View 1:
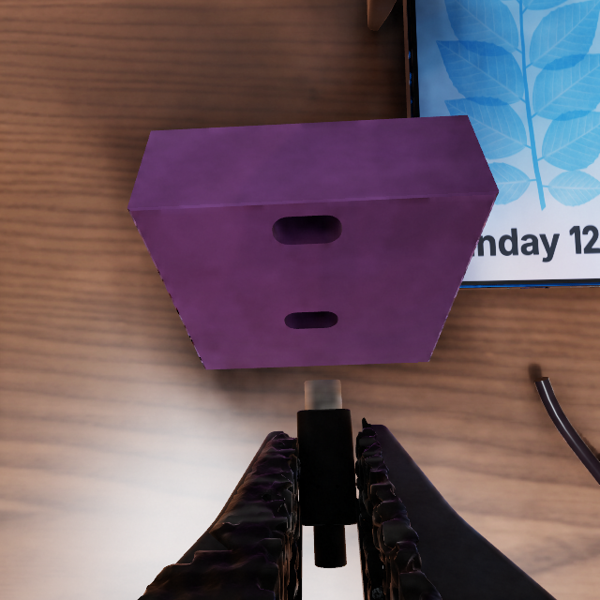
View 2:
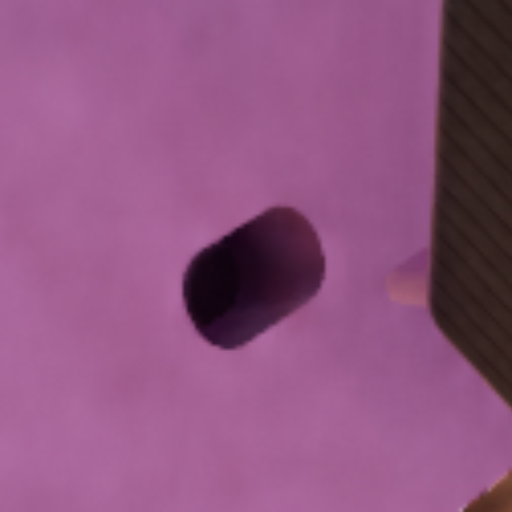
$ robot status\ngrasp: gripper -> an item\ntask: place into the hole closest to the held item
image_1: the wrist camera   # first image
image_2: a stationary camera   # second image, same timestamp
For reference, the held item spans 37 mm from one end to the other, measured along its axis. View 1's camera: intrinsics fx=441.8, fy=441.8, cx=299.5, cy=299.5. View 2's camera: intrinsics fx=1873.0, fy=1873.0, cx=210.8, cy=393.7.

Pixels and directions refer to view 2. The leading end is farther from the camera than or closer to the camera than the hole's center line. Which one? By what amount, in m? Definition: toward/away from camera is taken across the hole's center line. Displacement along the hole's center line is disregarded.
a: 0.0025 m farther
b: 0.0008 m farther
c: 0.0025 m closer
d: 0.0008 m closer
a

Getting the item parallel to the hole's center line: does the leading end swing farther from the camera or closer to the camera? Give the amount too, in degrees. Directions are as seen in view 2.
farther, 5 deg

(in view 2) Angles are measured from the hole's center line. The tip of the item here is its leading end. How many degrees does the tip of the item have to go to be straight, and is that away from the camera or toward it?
5°, away from the camera

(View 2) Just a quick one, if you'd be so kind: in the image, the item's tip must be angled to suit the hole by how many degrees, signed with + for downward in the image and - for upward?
+14°

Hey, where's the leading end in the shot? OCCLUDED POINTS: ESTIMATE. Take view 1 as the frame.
(322, 380)

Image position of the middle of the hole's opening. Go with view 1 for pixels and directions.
(311, 320)

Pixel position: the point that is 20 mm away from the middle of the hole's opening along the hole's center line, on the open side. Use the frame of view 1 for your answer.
(314, 397)

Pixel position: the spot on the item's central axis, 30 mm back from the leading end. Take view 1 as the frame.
(329, 528)

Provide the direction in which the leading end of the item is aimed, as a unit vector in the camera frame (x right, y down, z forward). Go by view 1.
[-0.03, -0.93, 0.36]

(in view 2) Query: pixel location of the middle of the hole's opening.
(255, 276)

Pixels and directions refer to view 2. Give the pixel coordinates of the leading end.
(426, 262)

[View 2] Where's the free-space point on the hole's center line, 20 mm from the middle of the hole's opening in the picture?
(445, 241)

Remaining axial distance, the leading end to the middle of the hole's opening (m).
0.0152 m

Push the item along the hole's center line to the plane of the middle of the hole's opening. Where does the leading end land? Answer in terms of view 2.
(286, 287)

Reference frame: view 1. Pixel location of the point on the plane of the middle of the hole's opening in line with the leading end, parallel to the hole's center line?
(319, 324)
